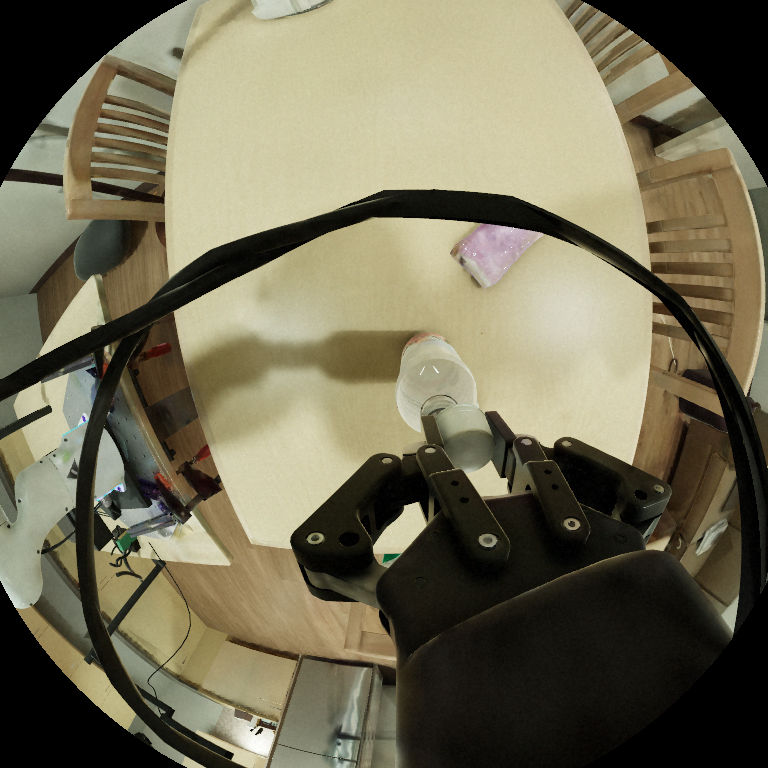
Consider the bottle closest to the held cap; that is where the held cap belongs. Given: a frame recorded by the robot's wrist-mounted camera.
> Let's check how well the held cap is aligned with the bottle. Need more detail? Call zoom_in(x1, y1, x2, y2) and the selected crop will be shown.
zoom_in(400, 350, 520, 470)
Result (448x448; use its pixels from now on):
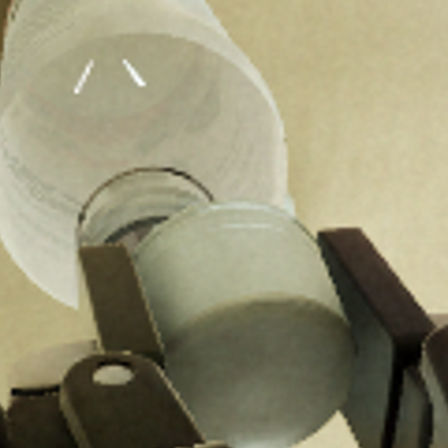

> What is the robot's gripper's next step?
Swing the held cap's tail end 13° toward the viewer, pivoting on its leading end. Shift the held cap 9.4 mm to the left and 2.2 mm away from the viewer. Then push it straight on.
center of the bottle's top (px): (160, 286)
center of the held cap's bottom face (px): (221, 285)
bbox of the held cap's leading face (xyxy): [117, 196, 321, 365]
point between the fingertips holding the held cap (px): (218, 293)
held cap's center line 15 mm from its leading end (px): (241, 348)
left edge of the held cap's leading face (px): (120, 313)
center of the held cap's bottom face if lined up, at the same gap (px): (165, 313)
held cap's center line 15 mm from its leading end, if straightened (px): (235, 330)
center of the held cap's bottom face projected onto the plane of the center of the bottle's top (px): (213, 259)
